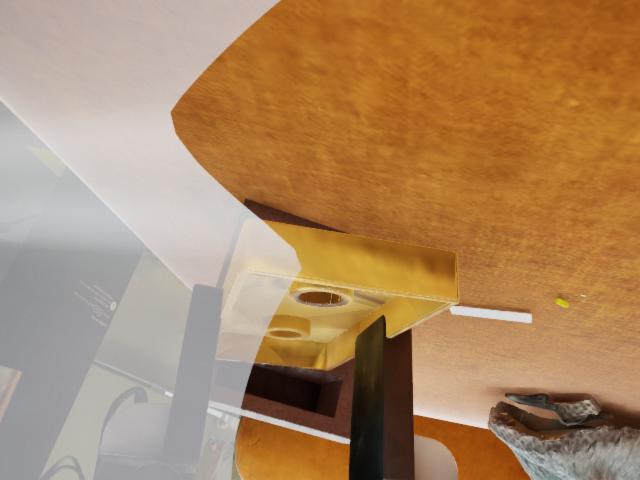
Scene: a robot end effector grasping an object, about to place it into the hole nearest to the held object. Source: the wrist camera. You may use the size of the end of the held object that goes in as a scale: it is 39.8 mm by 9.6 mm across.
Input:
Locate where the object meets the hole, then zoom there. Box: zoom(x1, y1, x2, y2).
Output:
zoom(60, 180, 360, 480)
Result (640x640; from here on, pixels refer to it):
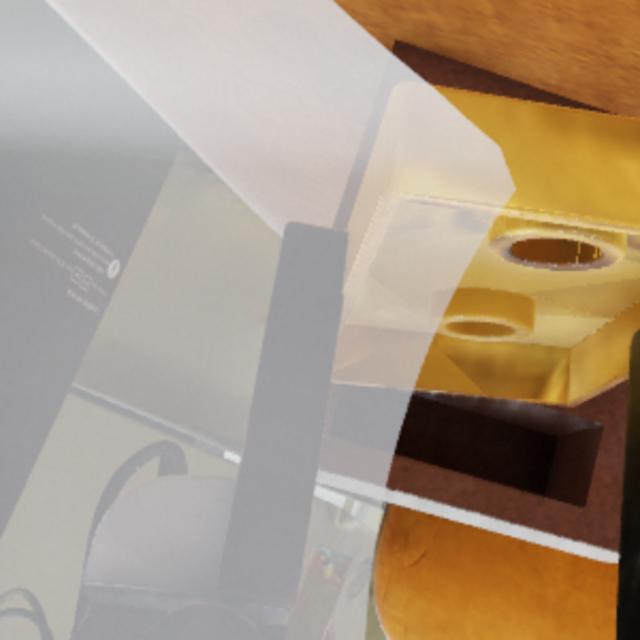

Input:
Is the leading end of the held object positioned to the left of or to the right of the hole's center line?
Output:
left

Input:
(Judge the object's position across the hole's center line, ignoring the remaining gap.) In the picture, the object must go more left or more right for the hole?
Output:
More right

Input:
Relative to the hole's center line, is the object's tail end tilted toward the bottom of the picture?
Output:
no

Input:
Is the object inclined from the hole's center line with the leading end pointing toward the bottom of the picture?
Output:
yes

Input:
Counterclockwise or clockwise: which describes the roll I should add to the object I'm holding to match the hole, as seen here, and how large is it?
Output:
Clockwise, 10.3°.

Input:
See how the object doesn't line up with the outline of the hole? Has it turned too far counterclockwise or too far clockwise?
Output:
counterclockwise

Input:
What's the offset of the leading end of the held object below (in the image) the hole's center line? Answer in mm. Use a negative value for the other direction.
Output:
-8.0

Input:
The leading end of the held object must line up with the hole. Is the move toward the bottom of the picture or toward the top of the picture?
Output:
down

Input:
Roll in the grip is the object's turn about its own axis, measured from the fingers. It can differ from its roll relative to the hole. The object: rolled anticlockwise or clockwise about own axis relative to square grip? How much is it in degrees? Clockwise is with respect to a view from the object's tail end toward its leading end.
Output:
anticlockwise, 2.2°
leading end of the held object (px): (448, 361)
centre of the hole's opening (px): (470, 429)
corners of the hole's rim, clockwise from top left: (354, 350), (604, 424), (585, 508), (327, 435)
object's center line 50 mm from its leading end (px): (525, 282)
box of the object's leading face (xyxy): [308, 314, 578, 407]
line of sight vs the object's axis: 13.8°
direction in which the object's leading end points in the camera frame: [-0.25, 0.36, 0.90]
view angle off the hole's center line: 11.5°

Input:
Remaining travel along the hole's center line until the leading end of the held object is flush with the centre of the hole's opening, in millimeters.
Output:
Hard to tell from nearly end-on: probably 11 to 32 mm. A look from the side would help.
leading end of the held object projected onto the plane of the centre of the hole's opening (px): (425, 379)
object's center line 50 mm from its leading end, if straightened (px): (525, 302)
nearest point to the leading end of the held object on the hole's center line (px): (498, 418)
